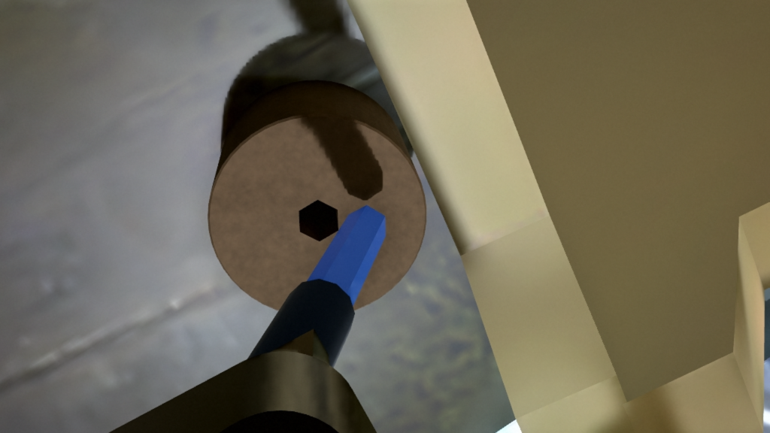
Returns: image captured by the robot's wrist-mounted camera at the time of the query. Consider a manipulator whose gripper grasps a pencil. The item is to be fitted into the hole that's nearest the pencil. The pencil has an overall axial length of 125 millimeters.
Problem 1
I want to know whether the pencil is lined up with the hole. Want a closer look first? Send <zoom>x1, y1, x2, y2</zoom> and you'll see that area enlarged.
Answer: <zoom>290, 110, 470, 290</zoom>
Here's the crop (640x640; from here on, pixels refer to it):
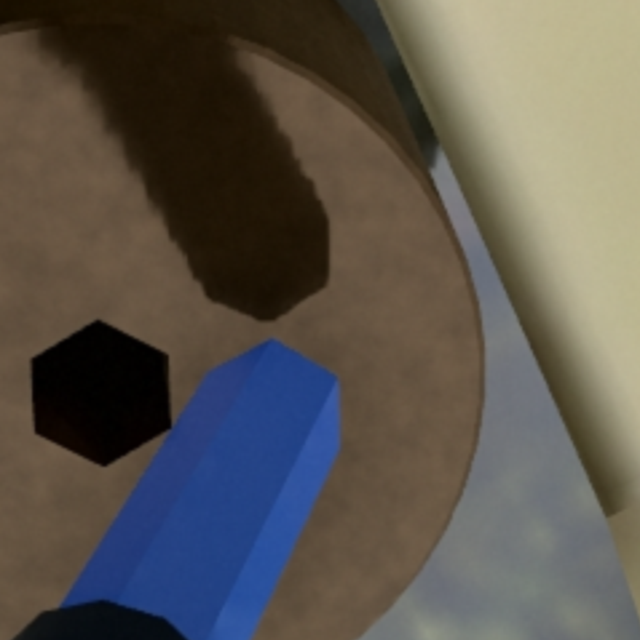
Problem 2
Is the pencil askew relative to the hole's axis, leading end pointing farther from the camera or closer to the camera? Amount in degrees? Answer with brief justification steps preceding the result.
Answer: Leading end at [273, 410]
30 mm back along its center line: [172, 595]
If it were straight, that would be at [319, 621]
The difference has a component of 38.0 px closer to the camera
At about 17.15 px/mm, that's 38.0 / 17.15 = 2.2 mm
Its tail end leans asin(2.2 / 30) = 4° that way, so its leading end points farther from the camera
So: 4° farther
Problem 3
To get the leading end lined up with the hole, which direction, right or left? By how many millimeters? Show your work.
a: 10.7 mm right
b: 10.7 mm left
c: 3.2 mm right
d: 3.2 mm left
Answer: Leading end at [273, 410], hole at [101, 394]
Gap along the axis ≈ 14.4 mm
Pushed straight in, it lands at [256, 329]
Its miss has a component of 162.6 px right
Scale that way ≈ 15.18 px/mm
Offset = 162.6 / 15.18 = 10.7 mm
So: b
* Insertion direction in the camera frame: [-0.10, -0.36, 0.93]
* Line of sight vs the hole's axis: 22°
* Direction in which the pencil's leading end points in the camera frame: [0.16, -0.32, 0.94]
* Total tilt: 15°
